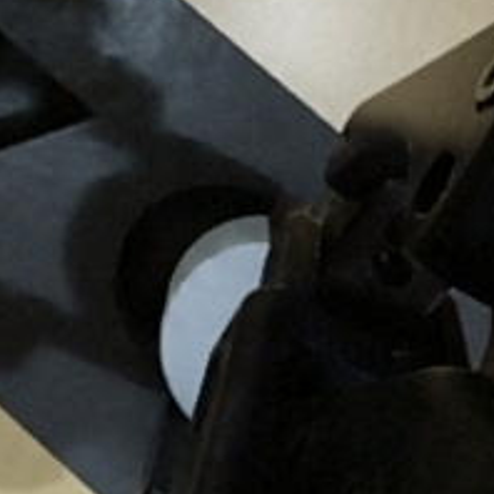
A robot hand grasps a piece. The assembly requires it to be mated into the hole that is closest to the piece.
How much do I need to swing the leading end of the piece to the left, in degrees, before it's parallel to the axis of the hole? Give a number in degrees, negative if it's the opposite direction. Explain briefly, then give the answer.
Leading end at (265, 314)
10 mm back along its center line: (267, 334)
If it were straight, that would be at (269, 334)
The difference has a component of 1.9 px to the left
At about 4.84 px/mm, that's 1.9 / 4.84 = 0.4 mm
Its back end leans asin(0.4 / 10) = 2° that way, so its leading end points to the right
Final answer: +2
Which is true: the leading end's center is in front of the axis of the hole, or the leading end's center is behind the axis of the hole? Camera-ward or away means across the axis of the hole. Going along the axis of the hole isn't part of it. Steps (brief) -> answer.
Leading end at (265, 314), hole at (215, 286)
Gap along the axis ≈ 6.7 mm
Pushed straight in, it lands at (263, 302)
Its miss has a component of 18.9 px away from the viewer
Scale that way ≈ 4.3 px/mm
Offset = 18.9 / 4.3 = 4.4 mm
Final answer: Behind
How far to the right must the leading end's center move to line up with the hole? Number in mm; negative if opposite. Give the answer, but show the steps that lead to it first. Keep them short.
Leading end at (265, 314), hole at (215, 286)
Gap along the axis ≈ 6.7 mm
Pushed straight in, it lands at (263, 302)
Its miss has a component of 46.5 px to the right
Scale that way ≈ 4.32 px/mm
Offset = 46.5 / 4.32 = 10.8 mm
Final answer: -10.8
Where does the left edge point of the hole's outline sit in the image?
(113, 294)
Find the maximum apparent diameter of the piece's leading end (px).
205 px
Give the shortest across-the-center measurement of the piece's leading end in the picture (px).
193 px
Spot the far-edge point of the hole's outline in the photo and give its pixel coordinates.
(226, 389)
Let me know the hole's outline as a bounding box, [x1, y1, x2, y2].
[113, 184, 319, 388]
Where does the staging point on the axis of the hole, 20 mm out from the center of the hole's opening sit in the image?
(216, 323)
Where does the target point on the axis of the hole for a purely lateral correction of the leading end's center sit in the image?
(215, 298)
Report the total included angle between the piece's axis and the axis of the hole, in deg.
2°
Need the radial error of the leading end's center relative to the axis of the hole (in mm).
11.6 mm
